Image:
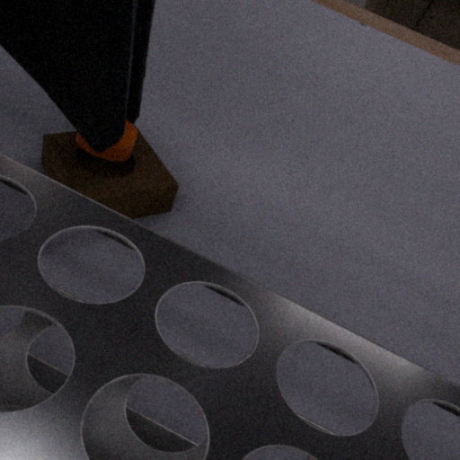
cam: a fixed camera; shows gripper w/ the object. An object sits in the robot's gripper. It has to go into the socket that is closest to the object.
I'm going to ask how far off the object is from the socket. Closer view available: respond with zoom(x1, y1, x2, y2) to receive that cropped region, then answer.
zoom(20, 80, 160, 220)
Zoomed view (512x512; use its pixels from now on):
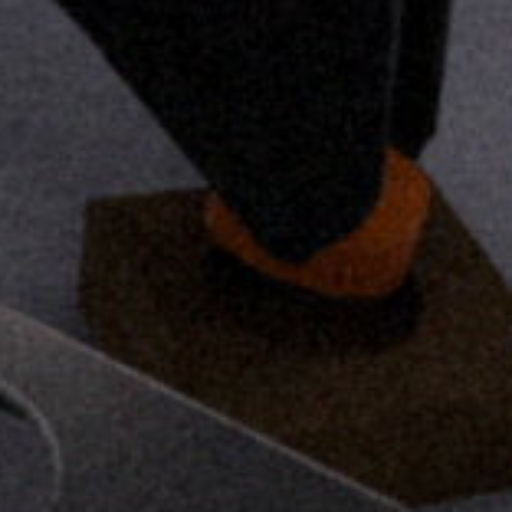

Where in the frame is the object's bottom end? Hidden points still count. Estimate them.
[304, 247]

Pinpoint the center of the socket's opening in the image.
[315, 286]

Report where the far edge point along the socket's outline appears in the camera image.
[326, 222]

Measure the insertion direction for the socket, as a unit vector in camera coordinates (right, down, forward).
[-0.28, 0.70, 0.65]

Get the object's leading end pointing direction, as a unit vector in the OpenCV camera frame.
[-0.39, 0.83, 0.41]

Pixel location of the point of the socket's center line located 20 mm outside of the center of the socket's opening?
[345, 128]

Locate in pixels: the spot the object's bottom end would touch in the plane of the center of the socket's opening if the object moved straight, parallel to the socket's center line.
[298, 281]

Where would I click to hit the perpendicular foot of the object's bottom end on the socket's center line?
[321, 252]

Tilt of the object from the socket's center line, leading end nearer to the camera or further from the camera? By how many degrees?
nearer, 15°

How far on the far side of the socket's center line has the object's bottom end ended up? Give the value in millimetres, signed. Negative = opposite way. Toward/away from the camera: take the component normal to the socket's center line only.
+0.2

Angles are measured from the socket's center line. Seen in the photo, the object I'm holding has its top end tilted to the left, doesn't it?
No

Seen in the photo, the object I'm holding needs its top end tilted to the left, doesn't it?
Yes
